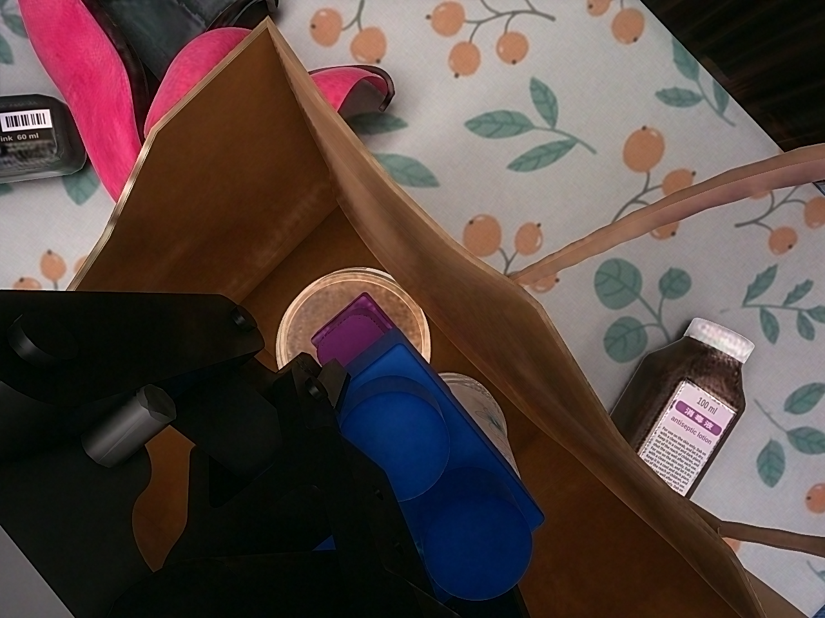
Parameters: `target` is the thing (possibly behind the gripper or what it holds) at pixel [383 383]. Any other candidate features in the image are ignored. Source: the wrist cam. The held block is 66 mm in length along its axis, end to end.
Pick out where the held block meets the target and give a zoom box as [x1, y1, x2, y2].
[270, 160, 720, 610]
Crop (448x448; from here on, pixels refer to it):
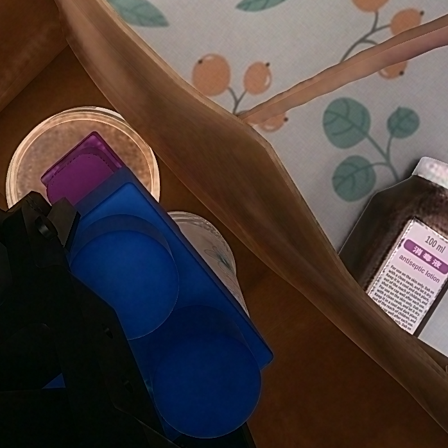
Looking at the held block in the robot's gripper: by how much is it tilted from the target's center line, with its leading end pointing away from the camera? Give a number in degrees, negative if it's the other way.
1.6
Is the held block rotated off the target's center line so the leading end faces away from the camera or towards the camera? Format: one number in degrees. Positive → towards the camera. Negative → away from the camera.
-1.6
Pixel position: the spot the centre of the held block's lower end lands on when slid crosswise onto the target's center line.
(112, 251)
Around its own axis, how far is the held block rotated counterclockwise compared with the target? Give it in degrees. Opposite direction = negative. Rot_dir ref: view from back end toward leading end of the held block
-1.4
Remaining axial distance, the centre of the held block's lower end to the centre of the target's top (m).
Hard to tell from nearly end-on: roughly 0.0330 to 0.0550 m. A look from the side would settle it.
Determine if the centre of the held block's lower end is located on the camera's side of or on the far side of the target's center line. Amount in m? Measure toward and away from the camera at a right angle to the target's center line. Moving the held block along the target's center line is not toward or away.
0.0152 m to the far side
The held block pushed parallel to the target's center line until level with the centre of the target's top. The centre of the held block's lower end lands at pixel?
(112, 259)
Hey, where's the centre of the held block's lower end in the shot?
(111, 296)
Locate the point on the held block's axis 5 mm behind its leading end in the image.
(111, 302)
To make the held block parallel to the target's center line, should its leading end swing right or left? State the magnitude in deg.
0.9° right
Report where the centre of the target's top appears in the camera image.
(112, 222)
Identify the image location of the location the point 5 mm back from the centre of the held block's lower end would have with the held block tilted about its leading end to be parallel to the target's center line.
(111, 302)
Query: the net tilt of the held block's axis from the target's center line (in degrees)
1.8
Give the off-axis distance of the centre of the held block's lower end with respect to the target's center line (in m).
0.0152
